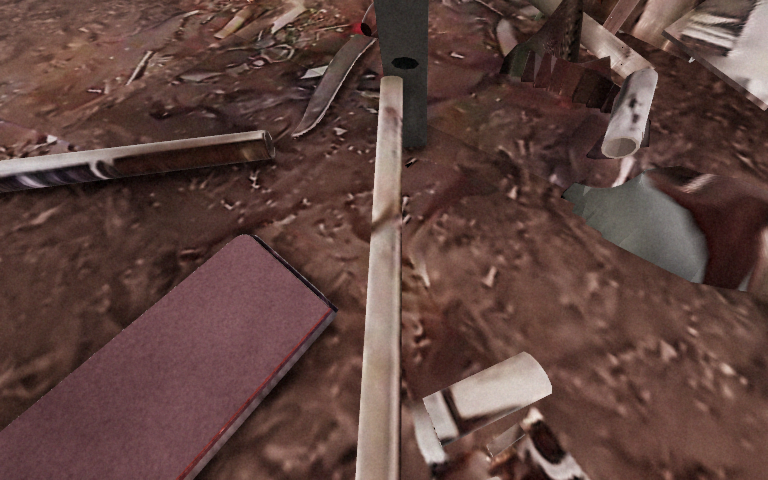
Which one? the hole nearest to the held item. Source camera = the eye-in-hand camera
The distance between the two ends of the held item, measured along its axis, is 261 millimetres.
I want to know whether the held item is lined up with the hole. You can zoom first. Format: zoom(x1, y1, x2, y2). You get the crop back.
zoom(340, 40, 440, 140)
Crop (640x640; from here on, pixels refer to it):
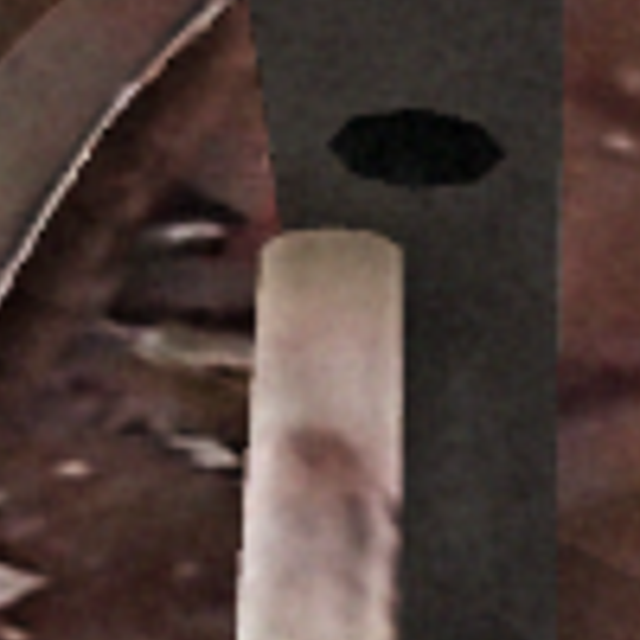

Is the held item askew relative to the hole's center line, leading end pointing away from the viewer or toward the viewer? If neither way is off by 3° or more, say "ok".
ok

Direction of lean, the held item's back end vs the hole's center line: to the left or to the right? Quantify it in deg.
0°

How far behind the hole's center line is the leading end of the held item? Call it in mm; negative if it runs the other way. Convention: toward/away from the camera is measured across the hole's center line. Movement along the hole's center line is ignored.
+8.5

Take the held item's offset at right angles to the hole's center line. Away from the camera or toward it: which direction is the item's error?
Away from the camera.
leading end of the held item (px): (330, 249)
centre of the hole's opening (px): (416, 149)
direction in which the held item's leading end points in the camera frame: [0.03, -0.90, 0.44]
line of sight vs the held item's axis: 32°
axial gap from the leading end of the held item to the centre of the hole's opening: 1.1 mm
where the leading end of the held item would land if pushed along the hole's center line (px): (331, 242)
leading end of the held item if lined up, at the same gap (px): (416, 156)
